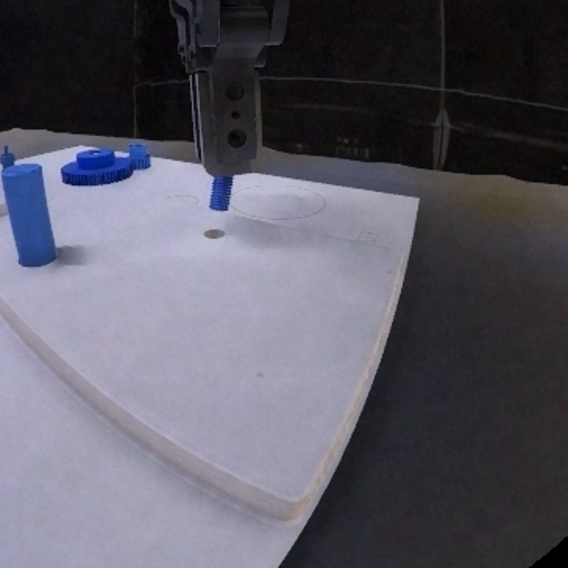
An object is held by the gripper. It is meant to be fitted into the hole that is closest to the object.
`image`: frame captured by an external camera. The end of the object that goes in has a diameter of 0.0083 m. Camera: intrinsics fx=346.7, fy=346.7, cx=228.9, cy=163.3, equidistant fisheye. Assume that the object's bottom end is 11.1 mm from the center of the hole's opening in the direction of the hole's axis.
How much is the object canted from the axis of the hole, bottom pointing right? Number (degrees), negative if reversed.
-10
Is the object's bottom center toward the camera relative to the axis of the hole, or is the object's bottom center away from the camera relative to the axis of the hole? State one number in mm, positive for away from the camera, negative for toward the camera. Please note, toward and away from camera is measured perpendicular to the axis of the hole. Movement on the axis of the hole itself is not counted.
0.7
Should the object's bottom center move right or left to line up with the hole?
Left
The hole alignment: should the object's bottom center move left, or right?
Left
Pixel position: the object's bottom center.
(218,208)
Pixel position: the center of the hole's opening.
(214,233)
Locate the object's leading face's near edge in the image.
(218,211)
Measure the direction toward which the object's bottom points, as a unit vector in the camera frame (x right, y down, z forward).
[-0.16, 0.98, 0.15]
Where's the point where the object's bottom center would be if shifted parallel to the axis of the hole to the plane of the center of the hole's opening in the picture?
(219,232)
